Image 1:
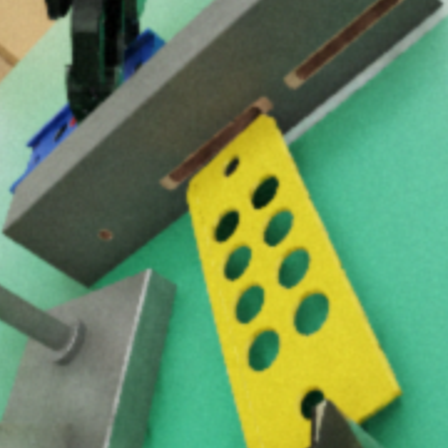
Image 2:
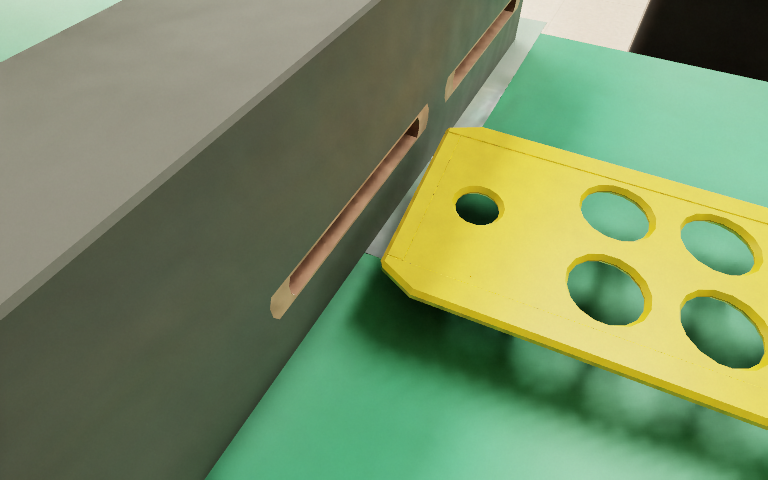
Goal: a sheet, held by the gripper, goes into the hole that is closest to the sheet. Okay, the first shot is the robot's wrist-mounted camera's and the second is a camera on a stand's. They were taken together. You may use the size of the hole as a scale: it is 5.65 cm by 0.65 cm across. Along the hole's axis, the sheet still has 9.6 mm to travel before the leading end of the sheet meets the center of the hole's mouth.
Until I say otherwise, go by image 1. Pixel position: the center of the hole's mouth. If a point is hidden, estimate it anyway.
(214, 145)
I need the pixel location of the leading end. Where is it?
(226, 149)
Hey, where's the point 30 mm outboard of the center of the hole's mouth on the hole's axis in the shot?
(217, 187)
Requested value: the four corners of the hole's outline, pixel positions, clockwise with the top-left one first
(167, 176), (254, 104), (264, 112), (177, 184)
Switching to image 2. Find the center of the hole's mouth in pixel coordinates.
(364, 195)
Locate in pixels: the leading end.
(417, 189)
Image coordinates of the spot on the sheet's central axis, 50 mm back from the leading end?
(648, 263)
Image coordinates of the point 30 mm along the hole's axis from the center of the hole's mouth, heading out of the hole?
(492, 243)
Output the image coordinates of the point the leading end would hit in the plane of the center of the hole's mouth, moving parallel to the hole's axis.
(379, 176)
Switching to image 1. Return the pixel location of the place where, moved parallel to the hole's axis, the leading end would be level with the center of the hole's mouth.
(225, 136)
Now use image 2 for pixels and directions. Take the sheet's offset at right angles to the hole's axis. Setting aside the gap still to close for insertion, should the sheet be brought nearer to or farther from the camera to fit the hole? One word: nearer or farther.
nearer
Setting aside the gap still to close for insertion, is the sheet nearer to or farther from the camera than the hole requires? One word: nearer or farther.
farther
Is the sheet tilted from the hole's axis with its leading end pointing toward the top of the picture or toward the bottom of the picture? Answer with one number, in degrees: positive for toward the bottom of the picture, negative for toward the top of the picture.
2
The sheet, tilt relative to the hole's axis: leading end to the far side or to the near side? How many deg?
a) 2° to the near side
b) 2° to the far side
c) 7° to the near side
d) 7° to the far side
c
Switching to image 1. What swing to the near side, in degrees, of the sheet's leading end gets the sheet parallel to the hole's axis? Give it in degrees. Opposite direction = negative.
1
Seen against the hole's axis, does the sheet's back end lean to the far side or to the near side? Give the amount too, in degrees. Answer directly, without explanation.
near side, 1°
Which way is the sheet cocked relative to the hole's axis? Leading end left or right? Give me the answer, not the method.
left
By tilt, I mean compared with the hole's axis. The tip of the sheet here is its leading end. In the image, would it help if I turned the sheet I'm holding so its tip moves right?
Yes
